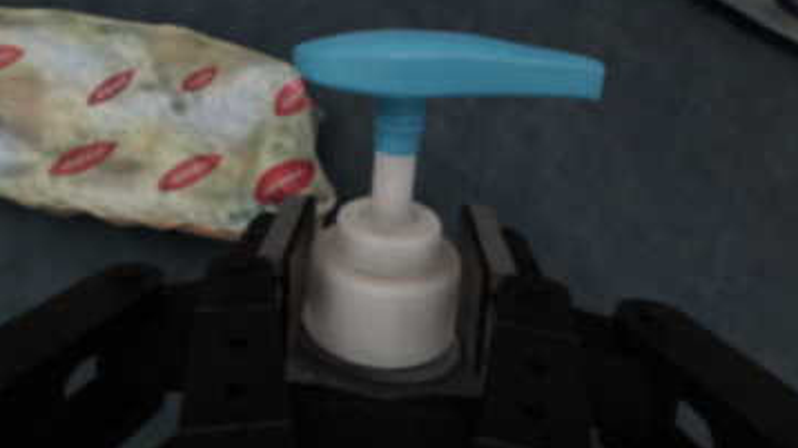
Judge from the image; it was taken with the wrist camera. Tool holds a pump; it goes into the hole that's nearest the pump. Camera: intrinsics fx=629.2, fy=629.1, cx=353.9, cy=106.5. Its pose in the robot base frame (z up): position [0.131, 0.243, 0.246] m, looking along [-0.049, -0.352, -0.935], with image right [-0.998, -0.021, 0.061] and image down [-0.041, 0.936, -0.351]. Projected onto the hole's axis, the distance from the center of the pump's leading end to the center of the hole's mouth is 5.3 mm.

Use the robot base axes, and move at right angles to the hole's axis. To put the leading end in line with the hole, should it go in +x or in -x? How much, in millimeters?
-x, 0.1 mm
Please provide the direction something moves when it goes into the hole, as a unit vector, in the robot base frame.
[0.15, 0.83, -0.53]
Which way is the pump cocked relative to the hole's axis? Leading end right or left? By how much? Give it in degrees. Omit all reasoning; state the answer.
right, 7°
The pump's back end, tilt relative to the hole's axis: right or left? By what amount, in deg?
left, 7°
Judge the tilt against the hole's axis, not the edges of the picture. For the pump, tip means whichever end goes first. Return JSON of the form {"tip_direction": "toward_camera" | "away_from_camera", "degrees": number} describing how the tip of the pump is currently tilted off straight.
{"tip_direction": "away_from_camera", "degrees": 5}
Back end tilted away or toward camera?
toward
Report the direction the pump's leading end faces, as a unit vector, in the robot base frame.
[0.02, 0.81, -0.59]
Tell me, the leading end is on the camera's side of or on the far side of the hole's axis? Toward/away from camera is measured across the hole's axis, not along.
camera's side
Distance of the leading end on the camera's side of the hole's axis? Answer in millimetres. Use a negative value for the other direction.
6.2
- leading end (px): (379, 319)
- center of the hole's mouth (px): (373, 324)
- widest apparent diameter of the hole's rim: 147 px
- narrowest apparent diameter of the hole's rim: 76 px
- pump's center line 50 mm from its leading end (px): (399, 118)
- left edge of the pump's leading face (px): (307, 307)
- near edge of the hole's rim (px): (363, 366)
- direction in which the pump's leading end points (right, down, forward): [-0.08, 0.96, 0.26]
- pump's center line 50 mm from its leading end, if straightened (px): (426, 119)
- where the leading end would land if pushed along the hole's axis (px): (374, 339)
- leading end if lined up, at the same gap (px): (377, 305)
